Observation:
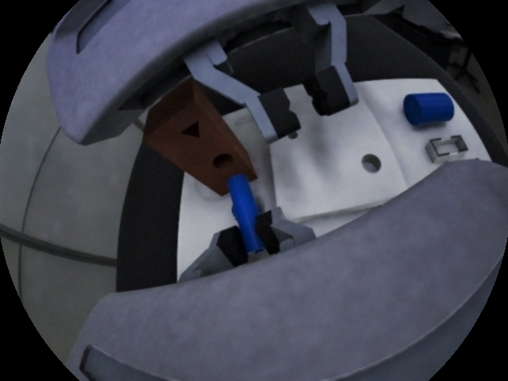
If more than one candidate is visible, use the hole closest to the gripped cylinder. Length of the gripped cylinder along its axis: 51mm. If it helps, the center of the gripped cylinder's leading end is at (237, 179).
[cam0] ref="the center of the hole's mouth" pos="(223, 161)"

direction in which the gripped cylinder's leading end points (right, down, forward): [-0.29, -0.84, 0.46]
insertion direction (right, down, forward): [-0.31, -0.82, 0.48]
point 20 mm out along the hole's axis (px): (229, 182)
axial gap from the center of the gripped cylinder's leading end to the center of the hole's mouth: 19.7 mm
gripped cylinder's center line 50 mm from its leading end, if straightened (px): (260, 249)
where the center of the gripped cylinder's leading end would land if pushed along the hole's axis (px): (230, 159)
